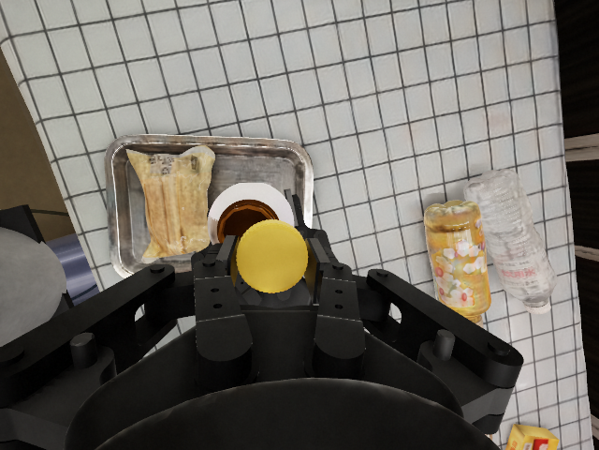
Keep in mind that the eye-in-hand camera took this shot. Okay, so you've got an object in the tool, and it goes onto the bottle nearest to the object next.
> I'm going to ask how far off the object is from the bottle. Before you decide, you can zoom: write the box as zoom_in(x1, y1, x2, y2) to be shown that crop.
zoom_in(170, 160, 330, 320)
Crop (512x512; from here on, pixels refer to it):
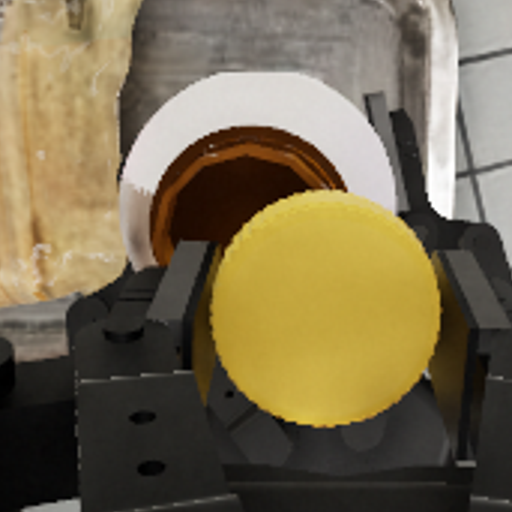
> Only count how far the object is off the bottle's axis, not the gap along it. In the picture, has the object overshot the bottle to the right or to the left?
It has overshot to the right.
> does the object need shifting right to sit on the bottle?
no
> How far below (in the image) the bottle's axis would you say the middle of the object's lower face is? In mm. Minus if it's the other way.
10
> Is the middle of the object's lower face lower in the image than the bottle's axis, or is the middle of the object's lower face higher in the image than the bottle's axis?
lower
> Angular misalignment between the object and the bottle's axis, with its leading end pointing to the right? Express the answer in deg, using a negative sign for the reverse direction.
0
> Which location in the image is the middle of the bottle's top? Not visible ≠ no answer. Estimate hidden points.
[247, 240]
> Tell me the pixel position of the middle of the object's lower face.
[326, 298]
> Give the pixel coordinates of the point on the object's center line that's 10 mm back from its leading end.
[327, 313]
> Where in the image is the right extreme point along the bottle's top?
[341, 238]
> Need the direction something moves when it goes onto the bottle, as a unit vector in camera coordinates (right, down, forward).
[-0.11, -0.14, 0.98]
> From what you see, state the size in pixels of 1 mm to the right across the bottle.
5.5
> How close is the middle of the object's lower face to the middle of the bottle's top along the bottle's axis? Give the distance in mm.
Hard to tell from nearly end-on: probably 0 to 10 mm. A side view would settle it.
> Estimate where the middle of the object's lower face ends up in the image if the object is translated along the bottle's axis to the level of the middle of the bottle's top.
[325, 292]
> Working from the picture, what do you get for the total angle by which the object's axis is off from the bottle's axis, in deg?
0°
